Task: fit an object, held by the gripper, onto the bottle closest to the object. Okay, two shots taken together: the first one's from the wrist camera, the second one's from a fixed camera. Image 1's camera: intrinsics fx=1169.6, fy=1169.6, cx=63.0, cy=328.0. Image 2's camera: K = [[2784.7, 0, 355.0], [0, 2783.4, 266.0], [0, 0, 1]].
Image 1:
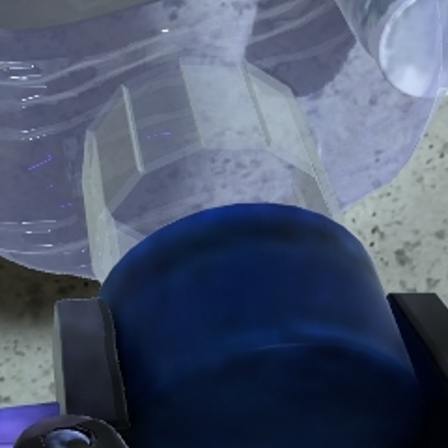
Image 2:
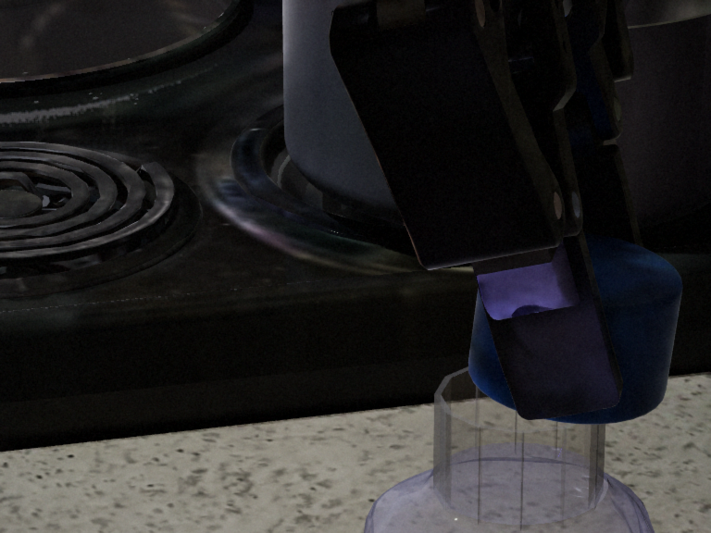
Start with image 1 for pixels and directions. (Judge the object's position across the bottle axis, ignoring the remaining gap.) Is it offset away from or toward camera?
Away
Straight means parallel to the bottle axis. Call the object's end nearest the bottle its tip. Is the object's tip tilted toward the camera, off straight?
Yes.
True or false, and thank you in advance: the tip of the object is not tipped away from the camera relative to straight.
True
